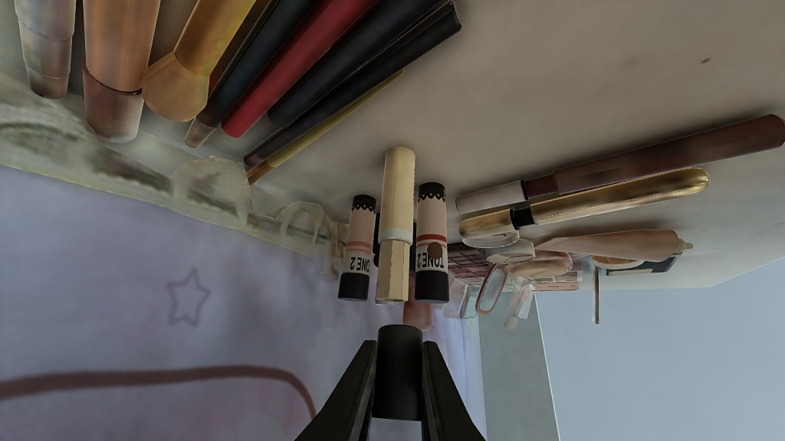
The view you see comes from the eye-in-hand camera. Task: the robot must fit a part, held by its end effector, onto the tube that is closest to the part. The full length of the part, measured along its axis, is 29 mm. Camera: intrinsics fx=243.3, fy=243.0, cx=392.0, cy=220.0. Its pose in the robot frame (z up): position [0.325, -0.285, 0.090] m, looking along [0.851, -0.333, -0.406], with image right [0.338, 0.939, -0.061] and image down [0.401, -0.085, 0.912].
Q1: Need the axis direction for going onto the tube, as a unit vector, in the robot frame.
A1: [0.00, 0.00, -1.00]
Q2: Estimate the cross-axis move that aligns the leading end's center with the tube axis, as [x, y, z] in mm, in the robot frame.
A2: [-1.5, -4.1, 0.0]
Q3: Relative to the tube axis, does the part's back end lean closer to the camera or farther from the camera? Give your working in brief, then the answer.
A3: Leading end at [400, 330]
20 mm back along its center line: [398, 387]
If it were straight, that would be at [397, 386]
The difference has a component of 2.9 px closer to the camera
At about 0.58 px/mm, that's 2.9 / 0.58 = 5.0 mm
Its back end leans asin(5.0 / 20) = 14° that way, so its leading end points farther from the camera
Answer: closer
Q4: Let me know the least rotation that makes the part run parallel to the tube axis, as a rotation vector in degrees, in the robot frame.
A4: [5, 13, 0]
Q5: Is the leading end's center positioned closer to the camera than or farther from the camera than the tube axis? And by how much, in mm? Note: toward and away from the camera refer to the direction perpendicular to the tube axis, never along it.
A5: Can't tell exactly from this view: probably between 15.0 mm closer and 3.0 mm farther. I'd look again from closer, or from another side.
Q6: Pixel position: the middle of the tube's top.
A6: [391, 300]
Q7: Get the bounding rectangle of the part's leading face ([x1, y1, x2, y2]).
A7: [378, 323, 422, 335]
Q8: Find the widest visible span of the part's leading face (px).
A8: 44 px
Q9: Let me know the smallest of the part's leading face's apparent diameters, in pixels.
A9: 12 px
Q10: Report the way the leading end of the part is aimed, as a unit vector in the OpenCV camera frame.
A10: [0.06, -0.78, 0.62]
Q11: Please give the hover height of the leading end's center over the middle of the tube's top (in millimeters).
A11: 11.8 mm
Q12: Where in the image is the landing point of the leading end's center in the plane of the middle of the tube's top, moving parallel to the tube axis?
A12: [401, 300]
